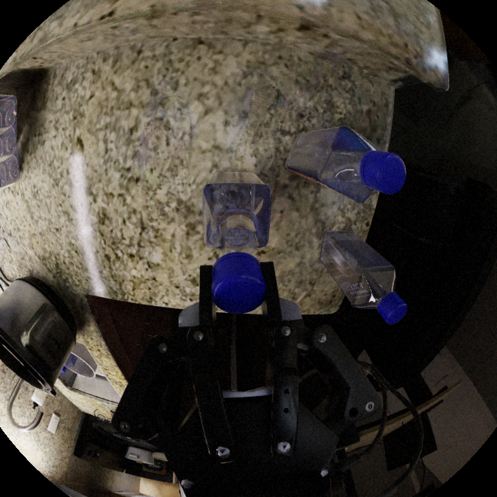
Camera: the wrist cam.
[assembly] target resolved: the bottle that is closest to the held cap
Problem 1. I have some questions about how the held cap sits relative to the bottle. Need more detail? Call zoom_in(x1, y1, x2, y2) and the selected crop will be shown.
zoom_in(180, 210, 320, 350)
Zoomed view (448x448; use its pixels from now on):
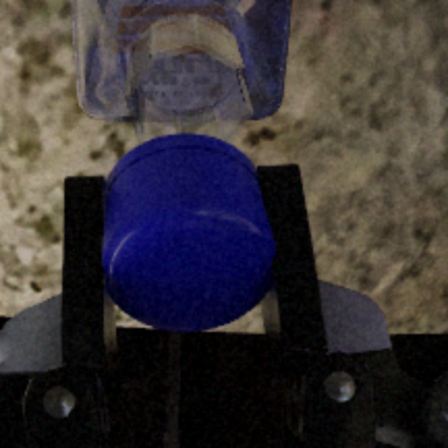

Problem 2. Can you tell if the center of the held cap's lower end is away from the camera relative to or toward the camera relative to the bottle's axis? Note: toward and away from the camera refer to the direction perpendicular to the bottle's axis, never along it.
Away

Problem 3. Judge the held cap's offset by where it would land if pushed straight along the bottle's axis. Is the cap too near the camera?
No
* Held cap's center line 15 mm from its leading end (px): x=188, y=252
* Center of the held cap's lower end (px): x=183, y=200
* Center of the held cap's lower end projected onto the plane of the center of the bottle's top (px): x=181, y=173
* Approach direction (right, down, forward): [-0.08, -0.44, 0.89]
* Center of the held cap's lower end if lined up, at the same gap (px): x=191, y=127

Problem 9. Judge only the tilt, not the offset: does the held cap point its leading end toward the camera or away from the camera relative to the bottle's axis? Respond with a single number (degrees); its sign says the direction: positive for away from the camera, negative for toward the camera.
-6

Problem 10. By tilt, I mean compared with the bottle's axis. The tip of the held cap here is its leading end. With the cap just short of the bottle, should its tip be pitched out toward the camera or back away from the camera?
Back away from the camera
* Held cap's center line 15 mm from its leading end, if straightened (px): x=186, y=246
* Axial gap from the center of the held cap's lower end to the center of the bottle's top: 10.4 mm
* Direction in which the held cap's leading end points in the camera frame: [-0.10, -0.53, 0.84]
